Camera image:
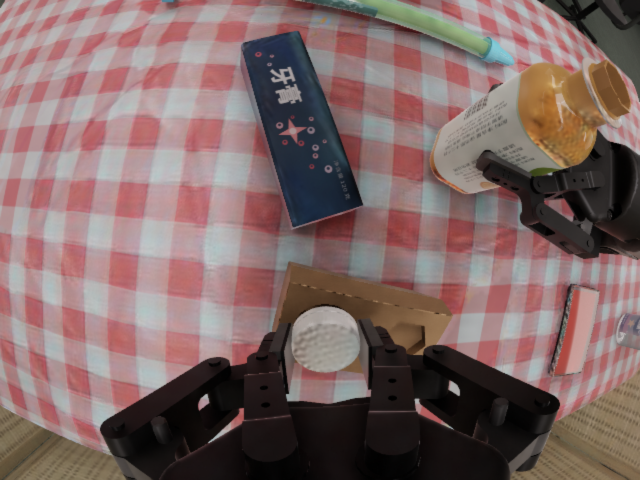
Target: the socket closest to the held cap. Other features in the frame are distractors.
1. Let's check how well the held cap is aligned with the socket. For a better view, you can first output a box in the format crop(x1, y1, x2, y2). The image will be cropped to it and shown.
crop(230, 210, 410, 390)
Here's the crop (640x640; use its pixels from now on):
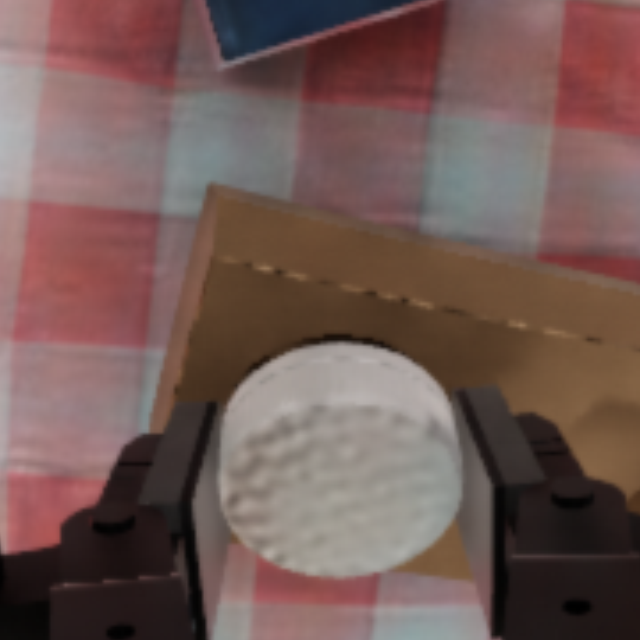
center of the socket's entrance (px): [333, 424]
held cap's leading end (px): [338, 439]
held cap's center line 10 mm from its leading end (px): [340, 481]
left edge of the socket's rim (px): [225, 432]
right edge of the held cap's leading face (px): [455, 429]
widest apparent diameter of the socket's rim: 218 px
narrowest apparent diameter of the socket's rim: 167 px
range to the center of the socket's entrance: 18.7 cm
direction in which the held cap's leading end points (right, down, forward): [-0.02, -0.34, 0.94]
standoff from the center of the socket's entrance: 20.9 mm
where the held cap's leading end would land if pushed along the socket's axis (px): [331, 360]
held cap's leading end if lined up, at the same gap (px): [340, 505]

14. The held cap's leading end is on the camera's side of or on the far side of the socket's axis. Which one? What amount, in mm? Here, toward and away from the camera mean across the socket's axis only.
camera's side, 14.0 mm

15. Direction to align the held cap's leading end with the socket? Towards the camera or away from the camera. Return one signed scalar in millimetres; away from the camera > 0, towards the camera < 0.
14.0

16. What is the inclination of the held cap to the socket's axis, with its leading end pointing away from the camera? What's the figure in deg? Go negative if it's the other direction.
2
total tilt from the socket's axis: 2°
